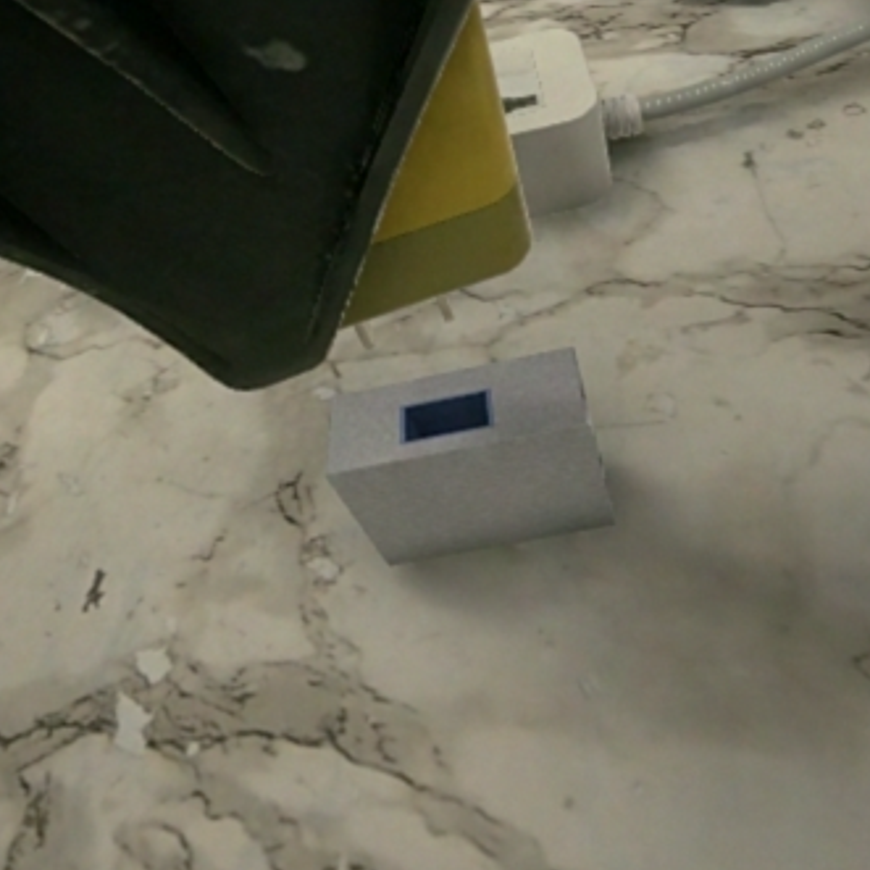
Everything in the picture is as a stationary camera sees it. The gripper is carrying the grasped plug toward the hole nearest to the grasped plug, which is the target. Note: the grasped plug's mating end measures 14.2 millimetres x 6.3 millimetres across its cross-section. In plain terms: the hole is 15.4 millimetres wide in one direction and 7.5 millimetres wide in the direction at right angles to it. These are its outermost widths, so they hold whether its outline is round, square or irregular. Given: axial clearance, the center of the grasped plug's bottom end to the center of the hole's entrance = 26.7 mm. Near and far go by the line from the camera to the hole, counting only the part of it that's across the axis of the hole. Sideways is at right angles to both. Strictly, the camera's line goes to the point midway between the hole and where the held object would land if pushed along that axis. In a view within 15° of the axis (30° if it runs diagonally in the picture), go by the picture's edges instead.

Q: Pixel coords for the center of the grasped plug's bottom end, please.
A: (409, 327)
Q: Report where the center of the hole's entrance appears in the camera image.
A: (445, 416)
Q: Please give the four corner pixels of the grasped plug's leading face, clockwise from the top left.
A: (362, 329), (448, 300), (456, 324), (367, 354)
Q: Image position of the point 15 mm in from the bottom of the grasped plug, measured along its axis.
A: (380, 260)
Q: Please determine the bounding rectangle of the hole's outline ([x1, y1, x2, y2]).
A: [404, 390, 489, 442]
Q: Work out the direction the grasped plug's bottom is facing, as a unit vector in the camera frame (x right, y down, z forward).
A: [0.21, 0.70, 0.69]
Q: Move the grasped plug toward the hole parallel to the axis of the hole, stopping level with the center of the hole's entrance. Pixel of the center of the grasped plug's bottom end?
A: (452, 422)
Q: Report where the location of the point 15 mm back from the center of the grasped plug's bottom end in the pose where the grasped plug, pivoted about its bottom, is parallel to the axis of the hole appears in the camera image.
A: (378, 260)
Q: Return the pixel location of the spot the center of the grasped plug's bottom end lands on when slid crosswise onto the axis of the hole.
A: (401, 321)
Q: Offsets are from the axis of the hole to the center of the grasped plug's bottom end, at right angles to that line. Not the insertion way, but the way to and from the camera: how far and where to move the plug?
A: 1.8 mm farther from the camera
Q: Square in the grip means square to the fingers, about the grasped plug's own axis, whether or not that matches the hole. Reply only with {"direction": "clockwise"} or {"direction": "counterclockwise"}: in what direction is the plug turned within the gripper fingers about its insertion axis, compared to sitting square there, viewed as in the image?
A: {"direction": "counterclockwise"}
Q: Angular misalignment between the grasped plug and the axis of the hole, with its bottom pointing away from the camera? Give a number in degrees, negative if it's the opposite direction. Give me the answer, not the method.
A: 1
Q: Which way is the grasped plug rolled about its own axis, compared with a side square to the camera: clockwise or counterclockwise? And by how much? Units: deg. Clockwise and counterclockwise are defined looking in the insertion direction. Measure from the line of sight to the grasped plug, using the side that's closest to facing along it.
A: clockwise, 7°
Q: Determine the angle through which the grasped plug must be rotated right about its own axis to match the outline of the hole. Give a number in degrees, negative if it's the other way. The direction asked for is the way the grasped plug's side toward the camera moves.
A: -10
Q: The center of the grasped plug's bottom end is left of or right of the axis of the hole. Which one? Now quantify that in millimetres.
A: right, 0.7 mm
